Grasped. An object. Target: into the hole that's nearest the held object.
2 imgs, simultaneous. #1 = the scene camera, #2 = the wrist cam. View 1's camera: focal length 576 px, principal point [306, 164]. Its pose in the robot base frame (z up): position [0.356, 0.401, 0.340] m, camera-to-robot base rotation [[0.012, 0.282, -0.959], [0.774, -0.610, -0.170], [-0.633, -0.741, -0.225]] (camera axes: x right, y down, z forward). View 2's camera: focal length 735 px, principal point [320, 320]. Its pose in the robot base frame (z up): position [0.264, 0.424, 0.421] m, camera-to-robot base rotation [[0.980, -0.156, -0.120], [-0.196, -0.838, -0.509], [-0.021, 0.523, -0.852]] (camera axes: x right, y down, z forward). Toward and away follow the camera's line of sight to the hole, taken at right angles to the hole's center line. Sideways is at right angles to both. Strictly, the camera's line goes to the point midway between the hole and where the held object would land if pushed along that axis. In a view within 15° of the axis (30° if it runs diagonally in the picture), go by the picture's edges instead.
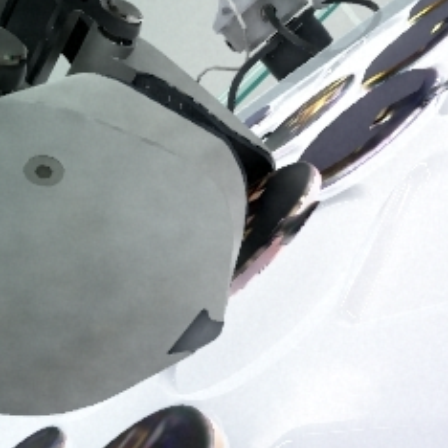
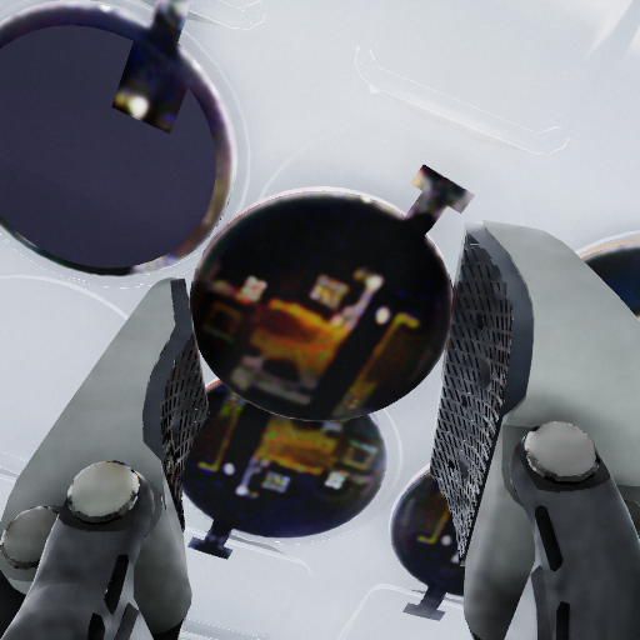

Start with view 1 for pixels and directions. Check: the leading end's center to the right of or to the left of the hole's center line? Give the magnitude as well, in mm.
left, 1 mm
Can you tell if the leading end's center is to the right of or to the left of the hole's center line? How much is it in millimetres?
left, 1 mm
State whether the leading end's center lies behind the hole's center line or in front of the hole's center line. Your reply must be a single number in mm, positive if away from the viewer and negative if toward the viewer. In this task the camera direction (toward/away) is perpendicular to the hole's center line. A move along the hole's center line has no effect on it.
14
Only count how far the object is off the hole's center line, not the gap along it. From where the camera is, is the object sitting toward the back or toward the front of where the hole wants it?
back
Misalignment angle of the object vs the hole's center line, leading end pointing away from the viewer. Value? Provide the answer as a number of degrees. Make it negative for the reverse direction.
1
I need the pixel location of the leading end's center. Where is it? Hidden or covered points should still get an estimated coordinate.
[233, 248]
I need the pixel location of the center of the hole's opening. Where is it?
[267, 275]
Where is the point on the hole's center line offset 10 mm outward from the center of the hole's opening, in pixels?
[230, 235]
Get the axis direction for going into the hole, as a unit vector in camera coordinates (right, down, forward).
[0.63, 0.74, 0.23]
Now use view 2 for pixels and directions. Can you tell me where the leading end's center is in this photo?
[321, 309]
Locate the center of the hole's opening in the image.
[387, 255]
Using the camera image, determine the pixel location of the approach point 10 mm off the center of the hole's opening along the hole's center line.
[391, 283]
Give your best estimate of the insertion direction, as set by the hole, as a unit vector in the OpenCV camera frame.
[0.02, -0.52, 0.85]
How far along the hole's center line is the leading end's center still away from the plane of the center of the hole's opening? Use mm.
4 mm
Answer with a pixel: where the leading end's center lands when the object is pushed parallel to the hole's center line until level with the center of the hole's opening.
[322, 297]
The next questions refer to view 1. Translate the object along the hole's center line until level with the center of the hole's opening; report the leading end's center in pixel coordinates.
[247, 263]
